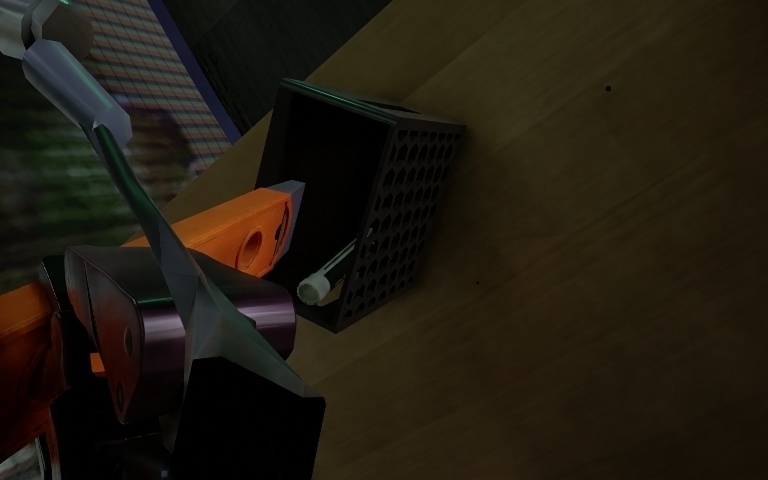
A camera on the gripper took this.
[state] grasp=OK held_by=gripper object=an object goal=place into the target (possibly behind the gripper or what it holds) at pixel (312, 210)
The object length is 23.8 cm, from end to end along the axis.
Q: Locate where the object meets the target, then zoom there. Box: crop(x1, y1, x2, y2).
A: crop(70, 0, 490, 420)
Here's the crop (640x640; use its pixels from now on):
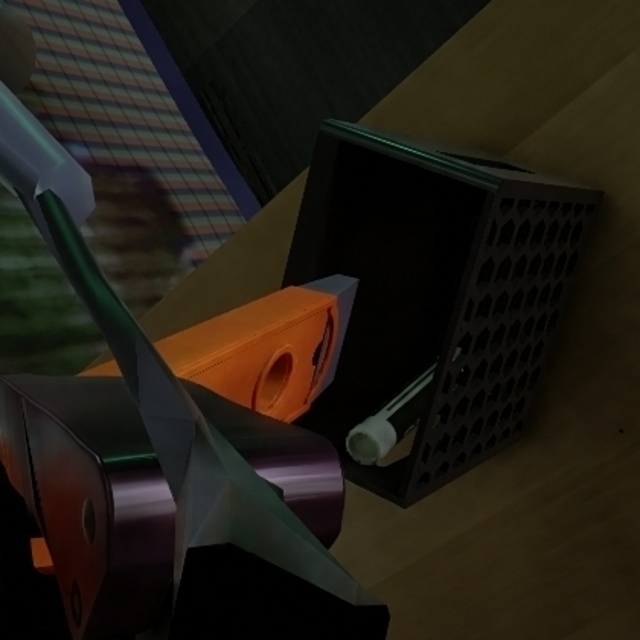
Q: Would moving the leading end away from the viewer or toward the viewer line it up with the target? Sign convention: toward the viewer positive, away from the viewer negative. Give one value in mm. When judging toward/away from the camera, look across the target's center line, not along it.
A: 3
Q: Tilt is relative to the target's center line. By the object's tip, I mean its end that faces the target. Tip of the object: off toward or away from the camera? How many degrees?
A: Away, 8°
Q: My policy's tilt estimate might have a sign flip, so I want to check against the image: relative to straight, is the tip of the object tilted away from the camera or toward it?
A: The tip is tilted away from the camera.
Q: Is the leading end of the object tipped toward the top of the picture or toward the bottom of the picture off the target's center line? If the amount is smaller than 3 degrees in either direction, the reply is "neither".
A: Up
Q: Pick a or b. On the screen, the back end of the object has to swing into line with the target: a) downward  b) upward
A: b
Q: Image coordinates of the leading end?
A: (335, 328)
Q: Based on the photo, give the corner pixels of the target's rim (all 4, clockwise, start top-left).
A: (339, 138), (488, 190), (397, 496), (267, 432)
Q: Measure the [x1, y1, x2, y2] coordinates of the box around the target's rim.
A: [267, 138, 488, 496]
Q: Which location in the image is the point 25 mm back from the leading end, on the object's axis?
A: (307, 345)
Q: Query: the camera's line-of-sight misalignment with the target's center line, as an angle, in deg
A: 31
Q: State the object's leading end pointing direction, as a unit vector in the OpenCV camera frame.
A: [0.24, -0.27, 0.93]
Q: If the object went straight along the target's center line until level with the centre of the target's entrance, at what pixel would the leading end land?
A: (363, 323)
